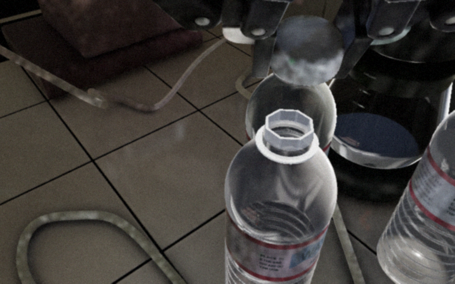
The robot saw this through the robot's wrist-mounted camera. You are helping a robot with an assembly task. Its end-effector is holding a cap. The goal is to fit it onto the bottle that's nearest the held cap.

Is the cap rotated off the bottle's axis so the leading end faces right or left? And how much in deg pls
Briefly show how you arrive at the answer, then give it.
Leading end at [303, 59]
10 mm back along its center line: [307, 40]
If it were straight, that would be at [307, 36]
The difference has a component of 1.4 px right
At about 2.59 px/mm, that's 1.4 / 2.59 = 0.5 mm
Its top leans asin(0.5 / 10) = 3° that way, so its leading end points left
Answer: 3° left

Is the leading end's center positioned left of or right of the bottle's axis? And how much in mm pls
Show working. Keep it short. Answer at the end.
Leading end at [303, 59], bottle at [289, 123]
Gap along the axis ≈ 36.5 mm
Pushed straight on, it lands at [292, 126]
Its miss has a component of 3.6 px right
Scale that way ≈ 2.1 px/mm
Offset = 3.6 / 2.1 = 1.7 mm
Answer: 1.7 mm right

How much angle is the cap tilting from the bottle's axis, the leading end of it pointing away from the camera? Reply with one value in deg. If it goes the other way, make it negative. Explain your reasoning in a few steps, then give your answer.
If it were straight, the cap would be seen about 61° from end-on
It's seen about 47° from end-on
Its top leans 61 - 47 = 14° closer to the camera, so its leading end points farther from the camera
Answer: +14

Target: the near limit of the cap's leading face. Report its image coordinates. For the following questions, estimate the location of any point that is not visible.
[298, 85]

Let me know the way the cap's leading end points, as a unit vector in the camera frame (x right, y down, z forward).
[0.00, 0.54, 0.84]

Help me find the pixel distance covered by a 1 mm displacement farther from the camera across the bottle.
1.3

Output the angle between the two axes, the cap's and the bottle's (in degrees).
14
